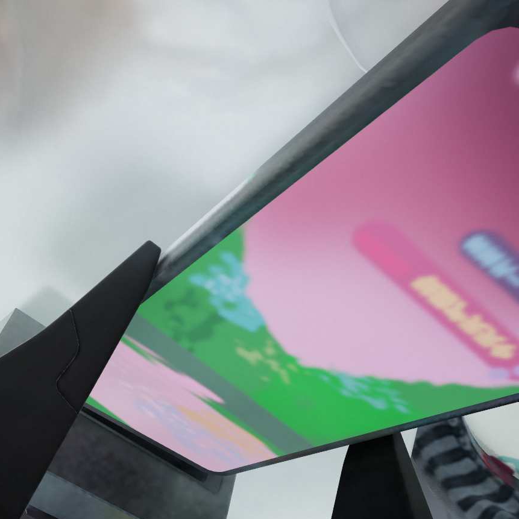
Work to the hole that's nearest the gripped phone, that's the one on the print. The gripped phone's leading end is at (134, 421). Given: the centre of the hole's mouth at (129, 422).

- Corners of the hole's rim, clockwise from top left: (42, 351), (212, 457), (205, 484), (27, 378)
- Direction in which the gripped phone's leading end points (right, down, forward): [-0.58, 0.38, 0.72]
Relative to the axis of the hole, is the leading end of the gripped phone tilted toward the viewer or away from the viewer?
Away
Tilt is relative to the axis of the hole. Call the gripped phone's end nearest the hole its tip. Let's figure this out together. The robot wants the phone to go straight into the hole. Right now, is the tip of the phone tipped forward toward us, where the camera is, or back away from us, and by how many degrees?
Back away from us, 4.3 degrees.
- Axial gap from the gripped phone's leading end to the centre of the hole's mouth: 4.0 mm
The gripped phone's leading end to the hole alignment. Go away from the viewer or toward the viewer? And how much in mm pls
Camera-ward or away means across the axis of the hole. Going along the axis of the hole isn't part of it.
0.4 mm away
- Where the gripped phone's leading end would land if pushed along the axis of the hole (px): (128, 423)
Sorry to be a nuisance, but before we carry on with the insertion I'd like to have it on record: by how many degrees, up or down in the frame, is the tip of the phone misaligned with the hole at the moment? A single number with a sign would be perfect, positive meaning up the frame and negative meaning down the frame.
-2.6°
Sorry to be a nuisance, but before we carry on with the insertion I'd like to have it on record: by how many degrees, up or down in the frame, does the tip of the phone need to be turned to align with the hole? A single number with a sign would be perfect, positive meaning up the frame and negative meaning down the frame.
+2.6°
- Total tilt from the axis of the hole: 5.1°
